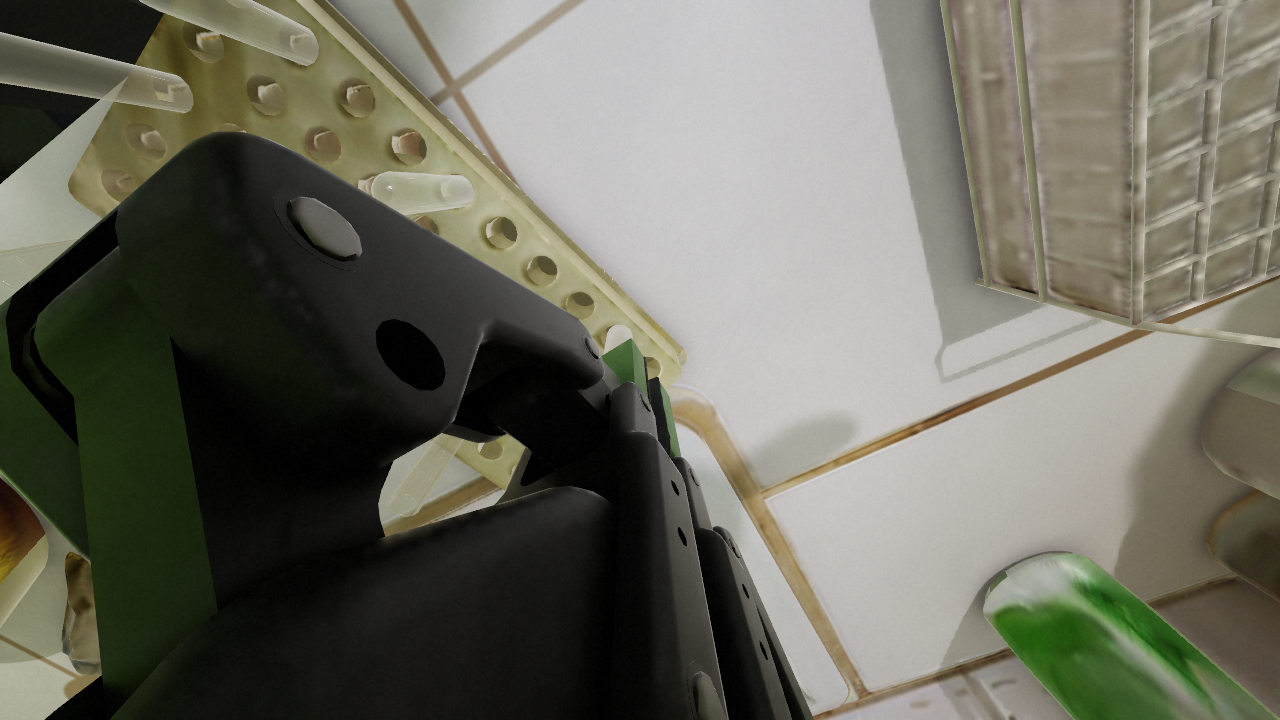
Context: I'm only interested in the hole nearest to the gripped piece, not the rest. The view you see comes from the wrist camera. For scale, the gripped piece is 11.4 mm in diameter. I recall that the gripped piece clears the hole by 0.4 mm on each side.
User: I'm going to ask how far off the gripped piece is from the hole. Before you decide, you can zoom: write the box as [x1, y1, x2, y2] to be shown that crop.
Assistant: [570, 260, 670, 360]
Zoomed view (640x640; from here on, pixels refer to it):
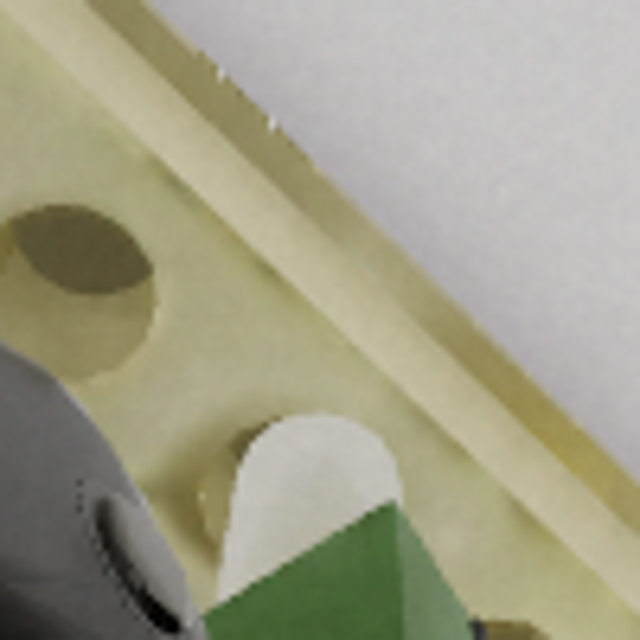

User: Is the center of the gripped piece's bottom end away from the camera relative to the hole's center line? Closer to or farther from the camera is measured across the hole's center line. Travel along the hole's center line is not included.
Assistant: No

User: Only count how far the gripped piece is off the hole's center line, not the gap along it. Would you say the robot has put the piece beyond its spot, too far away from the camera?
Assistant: No

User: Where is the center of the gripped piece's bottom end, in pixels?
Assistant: (318,489)

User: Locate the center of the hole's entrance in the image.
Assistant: (289,503)

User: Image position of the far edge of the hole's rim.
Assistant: (286,585)

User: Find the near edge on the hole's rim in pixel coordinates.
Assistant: (292,418)

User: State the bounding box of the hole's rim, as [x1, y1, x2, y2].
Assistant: [201, 419, 376, 583]

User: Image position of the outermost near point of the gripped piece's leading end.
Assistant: (321,410)

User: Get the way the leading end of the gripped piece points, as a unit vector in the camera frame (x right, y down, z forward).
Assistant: [-0.02, -0.39, 0.92]

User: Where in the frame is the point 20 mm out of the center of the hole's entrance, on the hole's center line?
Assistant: (283,614)

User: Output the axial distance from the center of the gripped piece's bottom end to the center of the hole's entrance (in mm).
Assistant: 1.4 mm

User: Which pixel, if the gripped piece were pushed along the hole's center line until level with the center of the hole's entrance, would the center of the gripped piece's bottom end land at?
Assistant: (318,482)

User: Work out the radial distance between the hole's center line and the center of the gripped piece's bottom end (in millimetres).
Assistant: 2.5 mm
